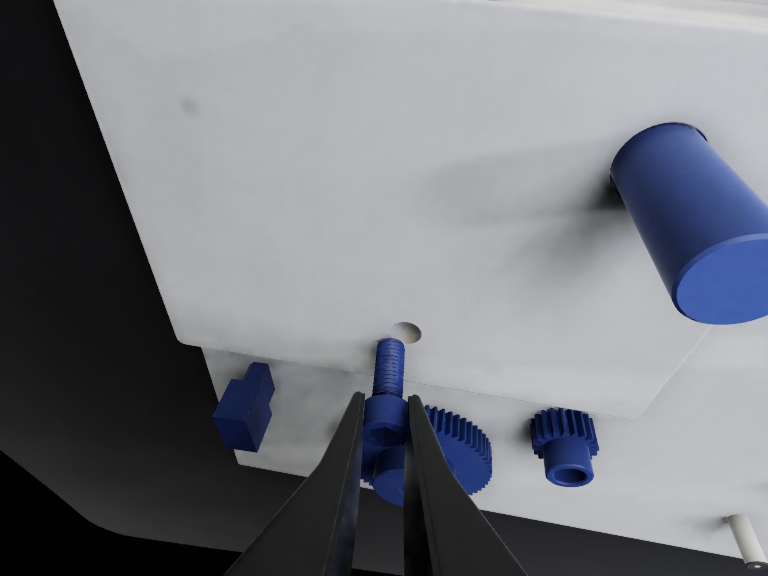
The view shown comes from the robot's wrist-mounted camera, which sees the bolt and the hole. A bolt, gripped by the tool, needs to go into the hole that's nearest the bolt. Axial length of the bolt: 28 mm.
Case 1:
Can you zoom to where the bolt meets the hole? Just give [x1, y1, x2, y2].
[310, 280, 490, 460]
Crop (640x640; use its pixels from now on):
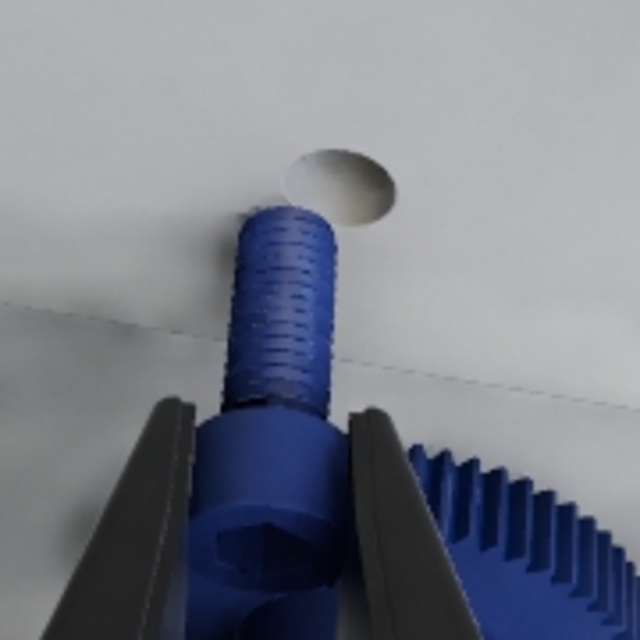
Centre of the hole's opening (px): (339, 190)
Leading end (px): (288, 238)
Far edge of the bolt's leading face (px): (283, 268)
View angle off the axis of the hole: 47.2 deg
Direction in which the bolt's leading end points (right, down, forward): [0.07, -0.69, 0.72]
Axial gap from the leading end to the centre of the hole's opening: 1 mm
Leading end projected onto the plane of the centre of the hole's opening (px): (290, 228)
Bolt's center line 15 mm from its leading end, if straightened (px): (260, 385)
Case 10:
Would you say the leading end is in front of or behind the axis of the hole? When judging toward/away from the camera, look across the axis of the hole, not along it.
Behind
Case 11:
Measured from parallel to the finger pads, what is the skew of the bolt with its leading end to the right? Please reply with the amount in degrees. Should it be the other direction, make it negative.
1.8
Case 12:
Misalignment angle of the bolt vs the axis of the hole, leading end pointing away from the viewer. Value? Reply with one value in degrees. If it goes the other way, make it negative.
-2.3
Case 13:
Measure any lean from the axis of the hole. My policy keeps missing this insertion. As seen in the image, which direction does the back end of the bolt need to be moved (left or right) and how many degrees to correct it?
Left, 5.1 degrees
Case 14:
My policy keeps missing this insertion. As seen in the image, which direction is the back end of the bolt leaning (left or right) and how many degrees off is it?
Right, 5.1 degrees
